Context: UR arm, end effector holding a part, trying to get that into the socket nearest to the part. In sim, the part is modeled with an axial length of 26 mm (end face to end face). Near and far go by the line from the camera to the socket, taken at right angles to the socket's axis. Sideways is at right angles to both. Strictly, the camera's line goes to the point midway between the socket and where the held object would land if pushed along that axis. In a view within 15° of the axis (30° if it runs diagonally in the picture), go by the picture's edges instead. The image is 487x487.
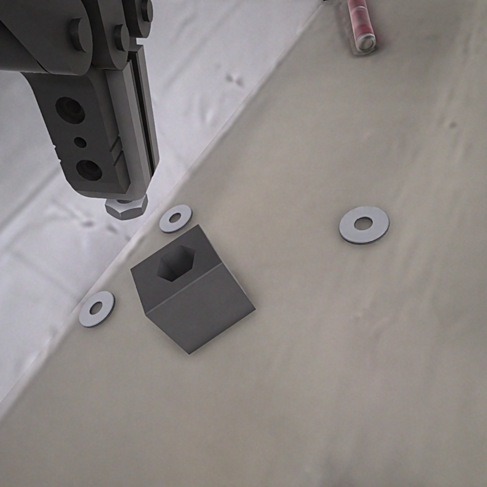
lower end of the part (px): (128, 208)
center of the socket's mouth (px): (175, 262)
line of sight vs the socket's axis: 50°
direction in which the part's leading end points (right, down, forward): [-0.02, 0.71, 0.71]
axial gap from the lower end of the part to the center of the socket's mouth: 28.7 mm
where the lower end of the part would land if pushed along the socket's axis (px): (173, 260)
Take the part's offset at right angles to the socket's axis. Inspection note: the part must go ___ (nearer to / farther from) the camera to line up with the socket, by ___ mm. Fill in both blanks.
Nearer to, 2.0 mm
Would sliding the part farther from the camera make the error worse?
Yes
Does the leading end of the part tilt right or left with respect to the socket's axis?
left
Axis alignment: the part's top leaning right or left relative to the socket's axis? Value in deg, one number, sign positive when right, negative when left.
21
